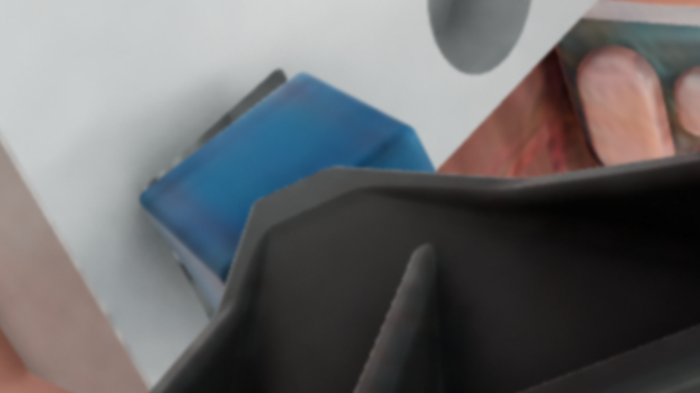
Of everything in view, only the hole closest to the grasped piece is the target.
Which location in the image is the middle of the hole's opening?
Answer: x=252, y=208

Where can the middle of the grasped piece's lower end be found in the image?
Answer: x=268, y=207

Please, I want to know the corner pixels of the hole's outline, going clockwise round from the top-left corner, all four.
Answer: x=140, y=190, x=281, y=64, x=346, y=223, x=224, y=348

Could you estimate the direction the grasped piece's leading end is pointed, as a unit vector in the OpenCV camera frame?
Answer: [-0.47, -0.37, 0.80]

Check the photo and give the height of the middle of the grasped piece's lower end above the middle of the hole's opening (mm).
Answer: 5.9 mm

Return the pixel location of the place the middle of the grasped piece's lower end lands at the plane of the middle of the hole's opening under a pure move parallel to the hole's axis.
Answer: x=241, y=201

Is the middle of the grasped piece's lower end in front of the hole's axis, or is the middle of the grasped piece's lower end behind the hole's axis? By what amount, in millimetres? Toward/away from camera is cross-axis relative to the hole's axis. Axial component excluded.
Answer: In front, 2.7 mm

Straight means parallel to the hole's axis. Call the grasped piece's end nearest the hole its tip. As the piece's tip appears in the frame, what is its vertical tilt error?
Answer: Tip tilted up

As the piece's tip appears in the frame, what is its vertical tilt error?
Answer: Tip tilted up

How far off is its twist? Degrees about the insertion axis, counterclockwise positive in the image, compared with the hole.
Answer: +6

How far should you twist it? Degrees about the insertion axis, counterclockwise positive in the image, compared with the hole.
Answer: -6

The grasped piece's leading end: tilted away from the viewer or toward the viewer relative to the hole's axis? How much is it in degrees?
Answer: Away, 15°
